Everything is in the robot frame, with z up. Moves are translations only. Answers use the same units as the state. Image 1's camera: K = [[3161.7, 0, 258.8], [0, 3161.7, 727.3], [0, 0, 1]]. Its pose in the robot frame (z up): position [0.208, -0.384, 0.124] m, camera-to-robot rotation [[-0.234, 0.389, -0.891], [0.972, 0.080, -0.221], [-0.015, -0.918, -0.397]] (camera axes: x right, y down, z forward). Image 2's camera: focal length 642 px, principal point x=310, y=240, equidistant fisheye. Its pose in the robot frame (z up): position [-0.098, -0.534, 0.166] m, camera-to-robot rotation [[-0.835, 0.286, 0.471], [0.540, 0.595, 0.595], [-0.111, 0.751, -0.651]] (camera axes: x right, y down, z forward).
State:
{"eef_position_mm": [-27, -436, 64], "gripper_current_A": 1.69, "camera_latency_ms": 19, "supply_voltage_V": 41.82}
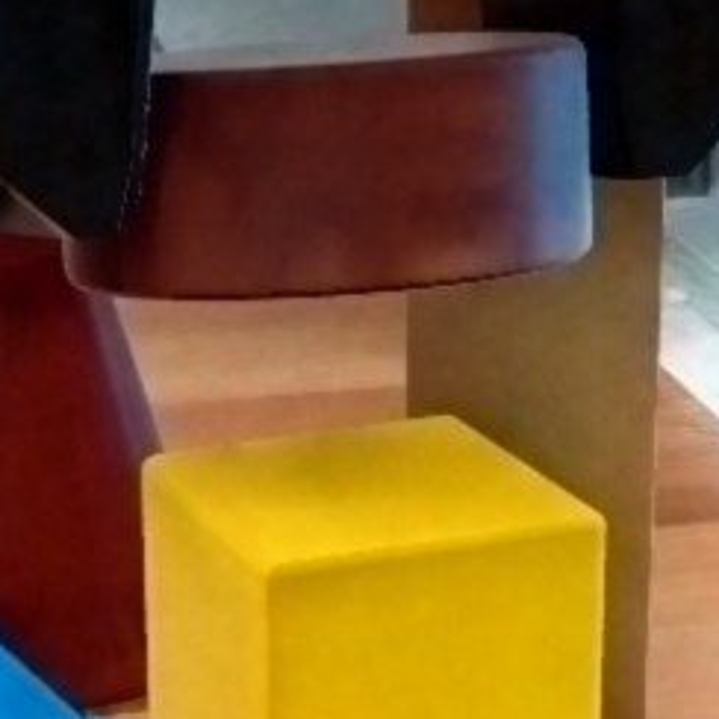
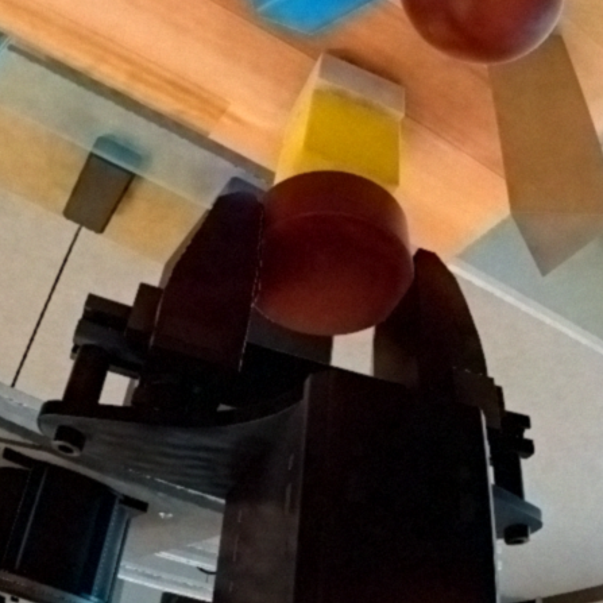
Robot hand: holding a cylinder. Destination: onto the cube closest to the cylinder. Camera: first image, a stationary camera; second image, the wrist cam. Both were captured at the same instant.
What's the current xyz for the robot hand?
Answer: [-27, -436, 64]
